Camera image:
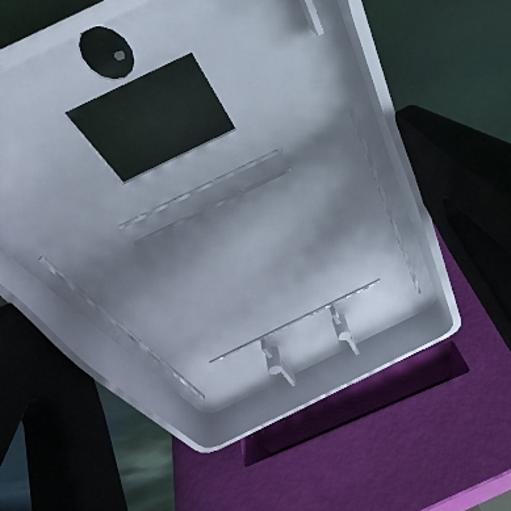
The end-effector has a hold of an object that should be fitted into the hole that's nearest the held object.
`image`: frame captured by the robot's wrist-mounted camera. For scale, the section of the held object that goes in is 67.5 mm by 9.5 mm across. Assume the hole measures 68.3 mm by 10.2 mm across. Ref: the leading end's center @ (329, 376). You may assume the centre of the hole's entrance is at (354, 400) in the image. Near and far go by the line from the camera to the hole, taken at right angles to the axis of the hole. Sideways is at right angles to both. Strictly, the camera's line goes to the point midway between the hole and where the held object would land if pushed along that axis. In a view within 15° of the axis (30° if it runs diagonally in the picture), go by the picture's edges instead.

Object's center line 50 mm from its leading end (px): (226, 234)
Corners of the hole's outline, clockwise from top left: (238, 429), (452, 339), (470, 371), (244, 468)
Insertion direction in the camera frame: [0.17, 0.66, 0.73]
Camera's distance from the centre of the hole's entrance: 13.2 cm
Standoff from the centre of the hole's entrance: 25 mm
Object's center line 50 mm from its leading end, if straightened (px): (270, 260)
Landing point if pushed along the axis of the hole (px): (345, 407)
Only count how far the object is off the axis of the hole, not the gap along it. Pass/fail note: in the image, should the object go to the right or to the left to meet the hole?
To the right
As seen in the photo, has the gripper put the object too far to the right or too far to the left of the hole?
It has put it too far to the left.
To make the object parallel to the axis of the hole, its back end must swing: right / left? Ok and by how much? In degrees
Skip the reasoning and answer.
Right, 5.7°
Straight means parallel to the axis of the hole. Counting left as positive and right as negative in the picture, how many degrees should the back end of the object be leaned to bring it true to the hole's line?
-5.7°
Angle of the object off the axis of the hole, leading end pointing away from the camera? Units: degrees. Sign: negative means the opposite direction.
-12.2
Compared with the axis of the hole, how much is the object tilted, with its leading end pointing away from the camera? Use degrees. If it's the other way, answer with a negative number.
-12.2
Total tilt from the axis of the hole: 13.5°
